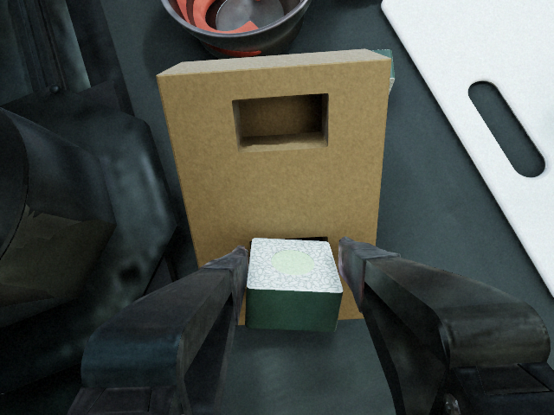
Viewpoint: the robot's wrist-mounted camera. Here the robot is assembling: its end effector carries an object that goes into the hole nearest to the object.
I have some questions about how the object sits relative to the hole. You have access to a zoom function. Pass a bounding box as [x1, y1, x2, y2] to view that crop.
[220, 230, 360, 370]
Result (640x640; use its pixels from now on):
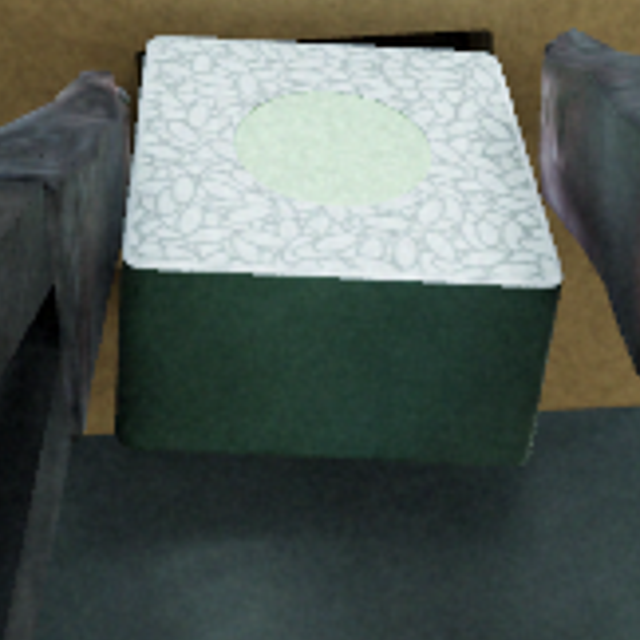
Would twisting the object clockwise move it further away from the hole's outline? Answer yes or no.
Yes
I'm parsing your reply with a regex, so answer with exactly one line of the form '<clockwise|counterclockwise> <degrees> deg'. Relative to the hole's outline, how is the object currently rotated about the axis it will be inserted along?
clockwise 8 deg
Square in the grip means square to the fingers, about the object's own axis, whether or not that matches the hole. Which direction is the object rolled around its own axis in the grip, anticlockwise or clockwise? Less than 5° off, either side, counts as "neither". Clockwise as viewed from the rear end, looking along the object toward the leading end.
Clockwise
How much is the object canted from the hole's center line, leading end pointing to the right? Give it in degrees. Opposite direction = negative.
0
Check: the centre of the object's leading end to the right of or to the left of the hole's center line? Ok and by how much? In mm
0.4 mm left
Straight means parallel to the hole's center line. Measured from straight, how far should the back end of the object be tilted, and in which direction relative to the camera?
3°, away from the camera
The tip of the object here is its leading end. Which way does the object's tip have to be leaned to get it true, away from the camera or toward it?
Toward
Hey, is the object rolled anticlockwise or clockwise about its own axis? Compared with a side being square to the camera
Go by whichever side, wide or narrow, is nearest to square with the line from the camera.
Clockwise
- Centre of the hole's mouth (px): (318, 123)
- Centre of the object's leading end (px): (315, 126)
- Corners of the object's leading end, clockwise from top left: (148, 32), (497, 50), (471, 214), (141, 198)
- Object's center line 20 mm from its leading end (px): (323, 245)
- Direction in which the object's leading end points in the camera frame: [-0.01, -0.44, 0.90]
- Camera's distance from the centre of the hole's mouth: 17.4 cm
